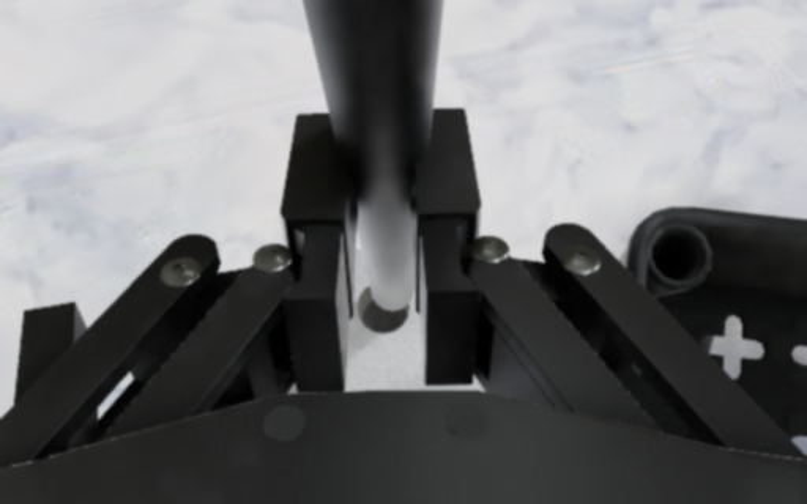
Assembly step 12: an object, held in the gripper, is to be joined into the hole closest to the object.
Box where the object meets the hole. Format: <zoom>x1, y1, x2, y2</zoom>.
<zoom>320, 210, 480, 370</zoom>
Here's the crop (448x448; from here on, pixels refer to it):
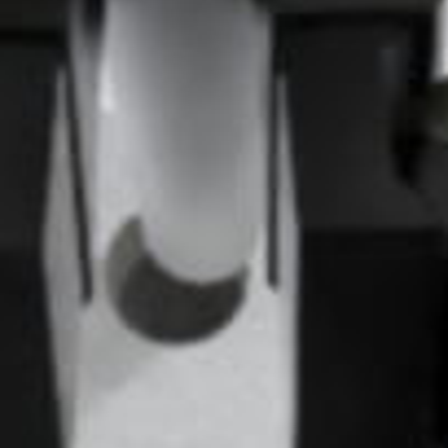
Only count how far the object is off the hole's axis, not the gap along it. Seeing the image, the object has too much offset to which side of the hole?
The right
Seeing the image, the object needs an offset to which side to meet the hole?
The left
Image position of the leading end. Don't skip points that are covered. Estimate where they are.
(202, 225)
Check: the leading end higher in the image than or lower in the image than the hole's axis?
Higher
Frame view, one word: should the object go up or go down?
down
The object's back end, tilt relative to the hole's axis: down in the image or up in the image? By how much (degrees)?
Up, 0.5 deg
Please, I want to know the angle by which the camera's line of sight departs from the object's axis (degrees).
8.7 deg
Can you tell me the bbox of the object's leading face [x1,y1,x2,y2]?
[143, 167, 261, 283]
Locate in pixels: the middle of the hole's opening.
(176, 272)
